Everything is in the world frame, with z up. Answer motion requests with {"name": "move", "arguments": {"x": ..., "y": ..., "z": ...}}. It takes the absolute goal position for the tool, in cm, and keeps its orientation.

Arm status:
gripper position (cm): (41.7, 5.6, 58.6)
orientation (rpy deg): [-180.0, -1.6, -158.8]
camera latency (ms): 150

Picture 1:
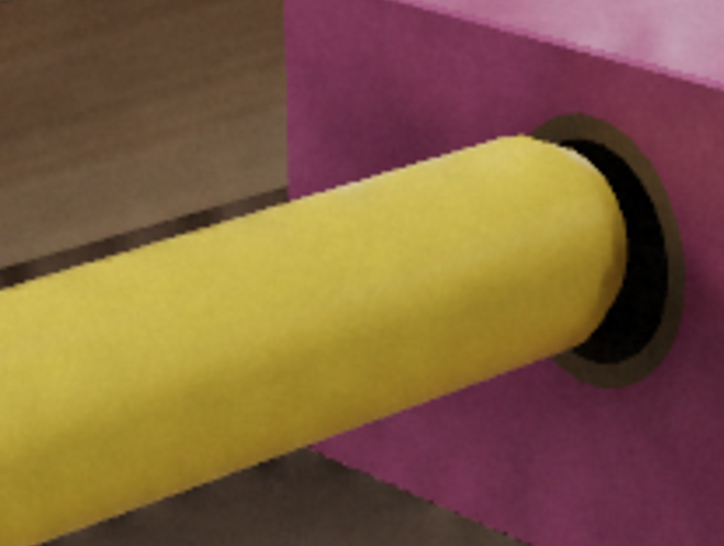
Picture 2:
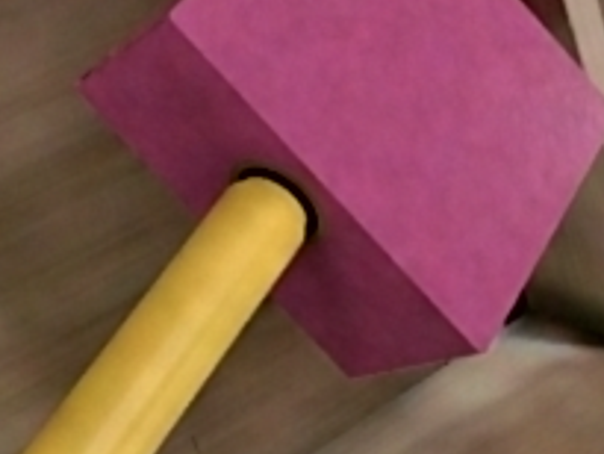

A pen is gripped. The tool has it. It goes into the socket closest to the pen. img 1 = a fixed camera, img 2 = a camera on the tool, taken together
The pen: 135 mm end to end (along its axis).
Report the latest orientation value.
[-180.0, -1.6, -158.8]
